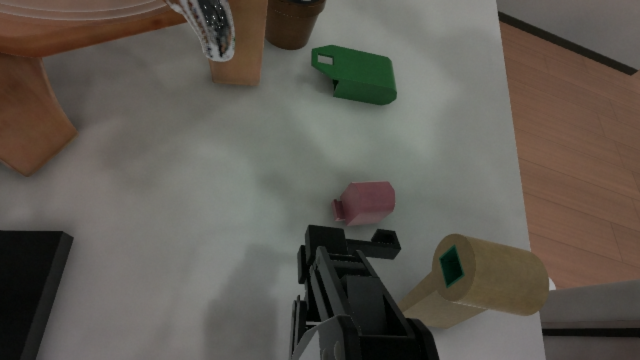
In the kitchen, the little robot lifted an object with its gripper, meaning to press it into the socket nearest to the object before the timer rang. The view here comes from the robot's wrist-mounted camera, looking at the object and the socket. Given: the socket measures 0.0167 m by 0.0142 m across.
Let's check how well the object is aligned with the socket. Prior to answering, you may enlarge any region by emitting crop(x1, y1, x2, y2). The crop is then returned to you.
crop(320, 160, 500, 340)
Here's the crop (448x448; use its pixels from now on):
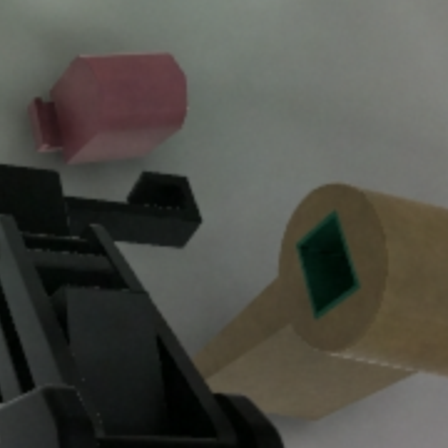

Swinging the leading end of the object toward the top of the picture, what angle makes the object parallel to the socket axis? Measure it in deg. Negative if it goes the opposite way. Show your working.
Leading end at [185, 212]
20 mm back along its center line: [101, 202]
If it were straight, that would be at [100, 192]
The difference has a component of 9.1 px toward the bottom of the picture
At about 4.71 px/mm, that's 9.1 / 4.71 = 1.9 mm
Its tail end leans asin(1.9 / 20) = 5° that way, so its leading end points toward the top of the picture
Answer: -5

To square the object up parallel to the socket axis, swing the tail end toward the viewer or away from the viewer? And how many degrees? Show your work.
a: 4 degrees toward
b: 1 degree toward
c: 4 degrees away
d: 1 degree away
Leading end at [185, 212]
20 mm back along its center line: [101, 202]
If it were straight, that would be at [100, 192]
The difference has a component of 2.2 px toward the viewer
At about 1.54 px/mm, that's 2.2 / 1.54 = 1.4 mm
Its tail end leans asin(1.4 / 20) = 4° that way, so its leading end points away from the viewer
Answer: c

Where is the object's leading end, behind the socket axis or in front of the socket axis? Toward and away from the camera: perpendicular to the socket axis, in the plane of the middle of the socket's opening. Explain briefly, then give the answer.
Leading end at [185, 212], socket at [325, 264]
Gap along the axis ≈ 33.8 mm
Pushed straight in, it lands at [321, 242]
Its miss has a component of 6.6 px away from the viewer
Scale that way ≈ 2.82 px/mm
Offset = 6.6 / 2.82 = 2.3 mm
Answer: behind

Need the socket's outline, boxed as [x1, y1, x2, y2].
[299, 215, 355, 313]

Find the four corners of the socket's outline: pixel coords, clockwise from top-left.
[299, 246], [334, 215], [355, 284], [316, 313]

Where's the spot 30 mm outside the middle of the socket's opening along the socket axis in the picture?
[202, 237]

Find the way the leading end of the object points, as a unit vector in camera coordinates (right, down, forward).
[0.96, 0.16, 0.24]

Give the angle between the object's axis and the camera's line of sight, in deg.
61

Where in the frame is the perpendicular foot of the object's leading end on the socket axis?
[186, 233]
